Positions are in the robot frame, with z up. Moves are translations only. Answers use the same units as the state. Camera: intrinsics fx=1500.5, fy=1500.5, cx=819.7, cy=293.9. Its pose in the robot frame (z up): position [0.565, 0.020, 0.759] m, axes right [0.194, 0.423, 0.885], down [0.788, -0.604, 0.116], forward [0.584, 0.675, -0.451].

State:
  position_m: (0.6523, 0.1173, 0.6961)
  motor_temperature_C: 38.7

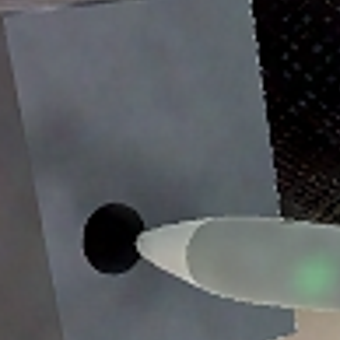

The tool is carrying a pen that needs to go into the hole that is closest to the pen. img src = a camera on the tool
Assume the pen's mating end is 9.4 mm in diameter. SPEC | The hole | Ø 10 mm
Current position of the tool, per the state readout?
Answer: (0.6523, 0.1173, 0.6961)
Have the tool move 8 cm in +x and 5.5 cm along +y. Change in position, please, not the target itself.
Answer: (0.0800, 0.0550, 0.0000)
